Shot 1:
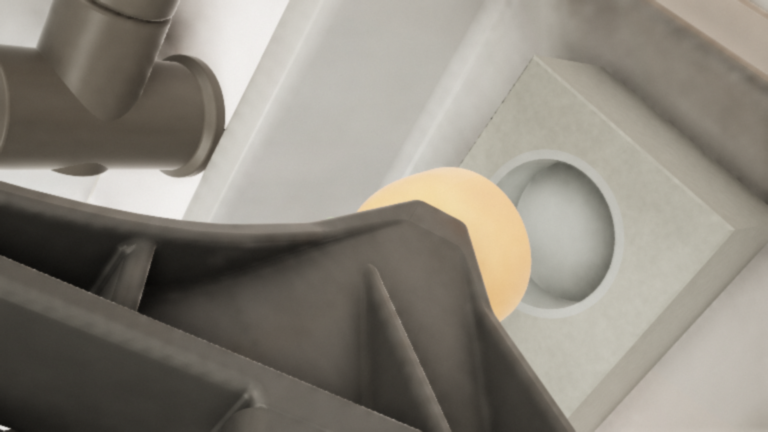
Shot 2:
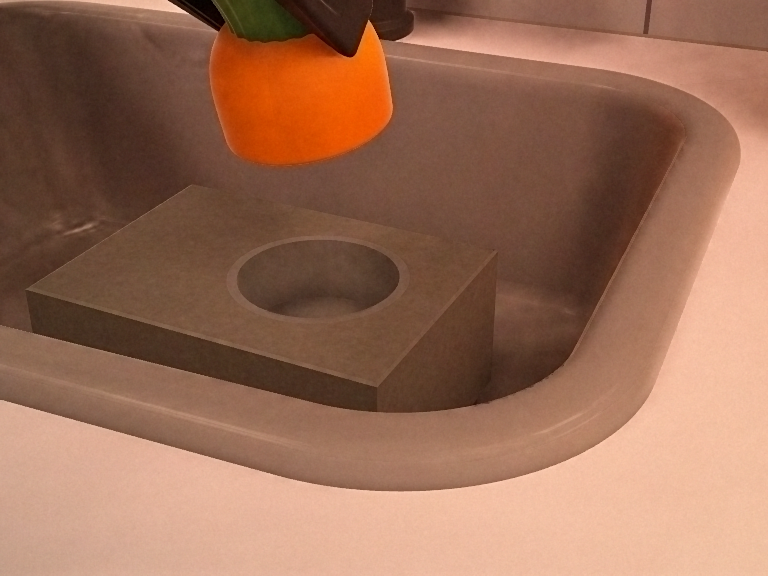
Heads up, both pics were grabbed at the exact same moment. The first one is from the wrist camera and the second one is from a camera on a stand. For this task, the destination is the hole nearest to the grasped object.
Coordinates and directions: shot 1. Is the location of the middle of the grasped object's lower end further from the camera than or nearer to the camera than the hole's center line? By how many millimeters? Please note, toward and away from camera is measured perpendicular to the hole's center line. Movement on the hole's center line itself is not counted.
further, 0.6 mm
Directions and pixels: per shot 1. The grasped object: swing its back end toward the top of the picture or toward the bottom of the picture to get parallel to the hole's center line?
up
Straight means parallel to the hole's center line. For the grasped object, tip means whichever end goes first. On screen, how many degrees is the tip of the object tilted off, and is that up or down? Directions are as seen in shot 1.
11°, up
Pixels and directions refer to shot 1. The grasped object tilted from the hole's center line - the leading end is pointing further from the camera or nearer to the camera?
further
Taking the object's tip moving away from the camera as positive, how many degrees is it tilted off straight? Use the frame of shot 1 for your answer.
4°
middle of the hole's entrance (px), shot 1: (544, 234)
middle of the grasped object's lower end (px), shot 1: (456, 248)
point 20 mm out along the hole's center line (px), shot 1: (501, 239)
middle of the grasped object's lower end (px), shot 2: (308, 122)
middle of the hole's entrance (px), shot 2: (317, 276)
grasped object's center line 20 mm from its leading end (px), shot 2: (289, 37)
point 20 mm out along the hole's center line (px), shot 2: (315, 197)
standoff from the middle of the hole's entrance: 37.7 mm
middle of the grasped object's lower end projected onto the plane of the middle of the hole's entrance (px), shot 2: (313, 275)
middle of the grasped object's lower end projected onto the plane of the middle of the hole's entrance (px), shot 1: (542, 237)
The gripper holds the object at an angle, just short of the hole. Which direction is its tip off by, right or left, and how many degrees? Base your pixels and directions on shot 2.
Right, 10 degrees
